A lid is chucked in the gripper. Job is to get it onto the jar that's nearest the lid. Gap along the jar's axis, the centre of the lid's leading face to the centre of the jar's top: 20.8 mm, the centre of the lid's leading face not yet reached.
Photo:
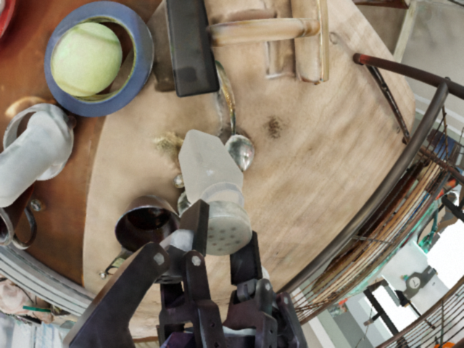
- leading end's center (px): [219, 221]
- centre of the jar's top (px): [223, 207]
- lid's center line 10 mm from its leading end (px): [220, 232]
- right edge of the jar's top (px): [244, 198]
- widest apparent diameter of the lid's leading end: 59 px
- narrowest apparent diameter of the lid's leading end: 40 px
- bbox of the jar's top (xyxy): [202, 189, 244, 222]
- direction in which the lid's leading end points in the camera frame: [-0.10, -0.55, 0.83]
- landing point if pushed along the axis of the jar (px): [212, 202]
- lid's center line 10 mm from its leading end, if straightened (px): [223, 231]
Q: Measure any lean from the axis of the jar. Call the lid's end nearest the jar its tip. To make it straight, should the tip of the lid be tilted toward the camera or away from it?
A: The tip should be tilted 4° toward the camera.
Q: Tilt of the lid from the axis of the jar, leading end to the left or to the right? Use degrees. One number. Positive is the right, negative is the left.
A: 12
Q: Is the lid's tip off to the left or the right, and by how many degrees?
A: The right, 12°
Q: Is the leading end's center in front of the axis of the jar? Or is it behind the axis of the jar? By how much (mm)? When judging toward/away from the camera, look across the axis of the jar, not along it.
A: in front, 9.3 mm
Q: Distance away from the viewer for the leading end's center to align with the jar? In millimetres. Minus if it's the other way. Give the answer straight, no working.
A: 9.3
